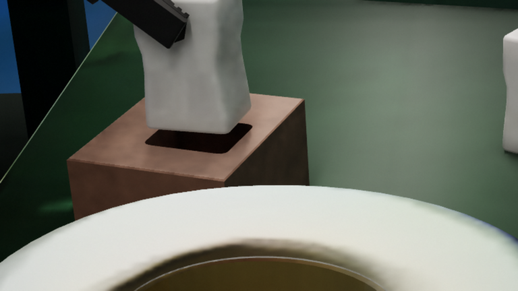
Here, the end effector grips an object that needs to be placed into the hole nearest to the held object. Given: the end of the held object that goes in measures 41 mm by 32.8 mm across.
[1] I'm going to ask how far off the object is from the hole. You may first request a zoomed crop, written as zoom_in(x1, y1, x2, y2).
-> zoom_in(70, 0, 290, 220)
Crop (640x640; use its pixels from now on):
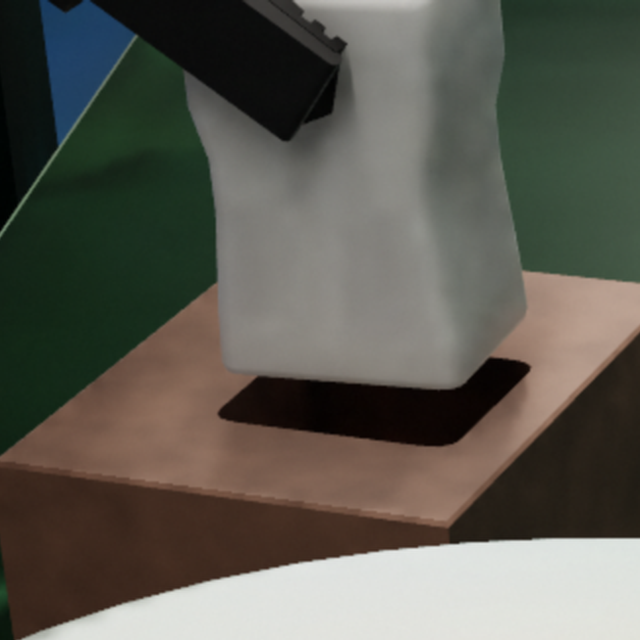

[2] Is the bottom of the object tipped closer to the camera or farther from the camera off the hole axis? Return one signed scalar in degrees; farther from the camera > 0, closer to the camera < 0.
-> -1

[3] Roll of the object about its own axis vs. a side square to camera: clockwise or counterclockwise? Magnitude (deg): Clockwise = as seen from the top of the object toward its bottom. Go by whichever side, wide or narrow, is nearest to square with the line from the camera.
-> 25 degrees clockwise

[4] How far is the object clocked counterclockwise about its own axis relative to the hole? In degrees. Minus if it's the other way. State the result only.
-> 3

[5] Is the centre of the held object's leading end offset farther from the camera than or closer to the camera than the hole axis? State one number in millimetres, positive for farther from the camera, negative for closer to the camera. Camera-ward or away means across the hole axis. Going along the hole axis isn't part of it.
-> 1
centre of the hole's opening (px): (375,390)
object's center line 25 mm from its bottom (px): (360,197)
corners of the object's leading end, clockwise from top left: (217,377), (301,298), (533,314), (458,395)
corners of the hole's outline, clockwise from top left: (208,418), (305,335), (539,362), (450,449)
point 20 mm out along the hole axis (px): (364,273)
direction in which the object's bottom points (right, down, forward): [0.08, 0.91, 0.41]
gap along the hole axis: 7 mm
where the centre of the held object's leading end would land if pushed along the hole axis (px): (381,386)
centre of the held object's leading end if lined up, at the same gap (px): (371,349)
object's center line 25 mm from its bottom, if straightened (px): (363,197)
